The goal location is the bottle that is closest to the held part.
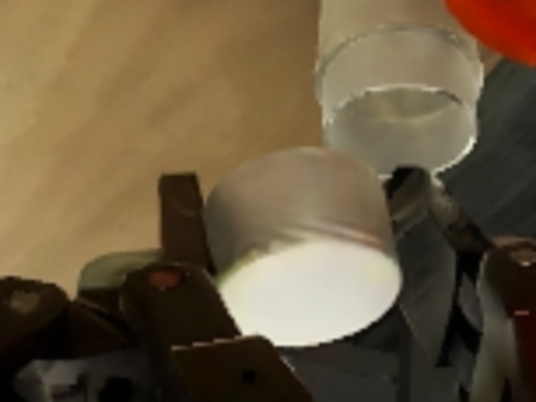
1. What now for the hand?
Tilt the held part's back end 11.5 degrees left and 5.6 degrees away from the camera, pivoting on its leading end. Shift the held part 19.1 mm right and 1.7 mm toward the camera. Then push it straight on.

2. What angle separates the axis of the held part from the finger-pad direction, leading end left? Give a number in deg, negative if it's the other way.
0.8
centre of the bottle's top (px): (400, 135)
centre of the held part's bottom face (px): (293, 208)
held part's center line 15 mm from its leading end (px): (304, 277)
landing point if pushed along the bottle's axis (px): (299, 139)
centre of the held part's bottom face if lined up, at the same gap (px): (400, 206)
